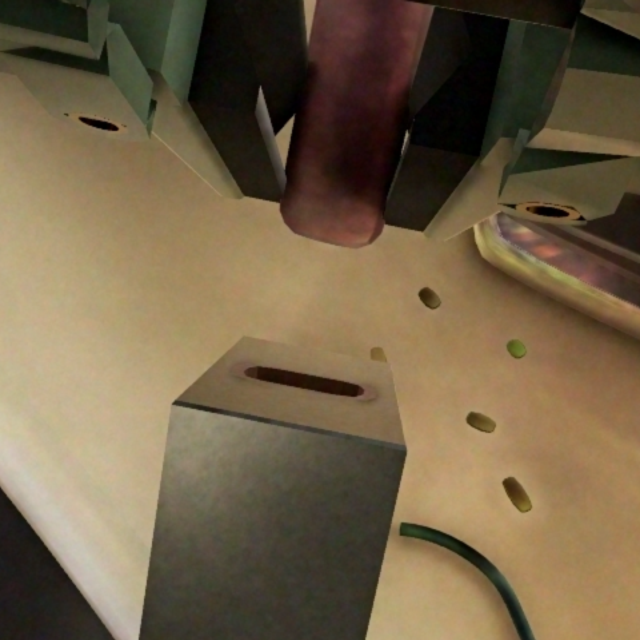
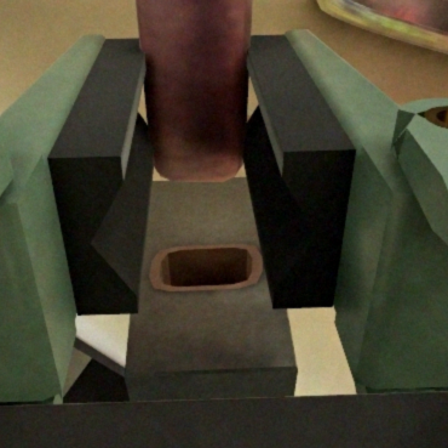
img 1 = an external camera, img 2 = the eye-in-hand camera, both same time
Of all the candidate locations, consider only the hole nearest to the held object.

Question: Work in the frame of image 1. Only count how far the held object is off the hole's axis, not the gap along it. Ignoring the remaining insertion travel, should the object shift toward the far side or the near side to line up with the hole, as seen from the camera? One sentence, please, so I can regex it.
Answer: It should shift toward the near side.

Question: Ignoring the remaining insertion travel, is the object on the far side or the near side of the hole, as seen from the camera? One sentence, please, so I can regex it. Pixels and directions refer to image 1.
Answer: It is on the far side.

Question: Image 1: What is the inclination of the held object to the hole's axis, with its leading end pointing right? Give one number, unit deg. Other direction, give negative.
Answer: -0.7
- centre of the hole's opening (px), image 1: (304, 381)
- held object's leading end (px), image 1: (329, 243)
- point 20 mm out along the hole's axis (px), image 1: (325, 268)
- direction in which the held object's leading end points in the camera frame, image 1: [-0.18, 0.95, 0.24]
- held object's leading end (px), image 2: (201, 175)
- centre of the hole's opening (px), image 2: (206, 266)
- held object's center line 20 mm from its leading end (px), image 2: (198, 84)
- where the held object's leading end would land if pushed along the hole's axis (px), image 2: (205, 258)
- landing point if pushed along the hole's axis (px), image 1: (304, 377)
